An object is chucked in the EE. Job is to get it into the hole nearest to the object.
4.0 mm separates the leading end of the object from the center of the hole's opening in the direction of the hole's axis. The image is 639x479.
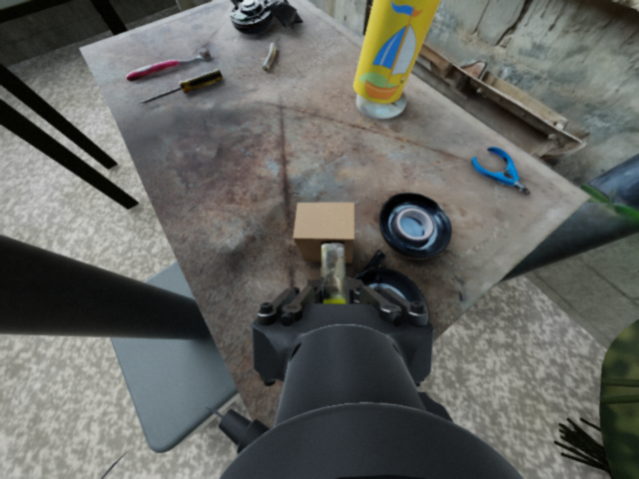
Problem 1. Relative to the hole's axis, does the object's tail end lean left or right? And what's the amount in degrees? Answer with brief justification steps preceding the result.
Leading end at (332, 245)
50 mm back along its center line: (334, 289)
If it were straight, that would be at (330, 291)
The difference has a component of 3.6 px right
At about 1.01 px/mm, that's 3.6 / 1.01 = 3.6 mm
Its tail end leans asin(3.6 / 50) = 4° that way, so its leading end points left
Answer: right, 4 deg

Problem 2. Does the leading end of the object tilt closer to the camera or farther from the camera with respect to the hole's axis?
farther
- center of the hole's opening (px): (332, 243)
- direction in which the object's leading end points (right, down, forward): [0.00, -0.85, 0.52]
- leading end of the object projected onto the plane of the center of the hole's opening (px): (332, 242)
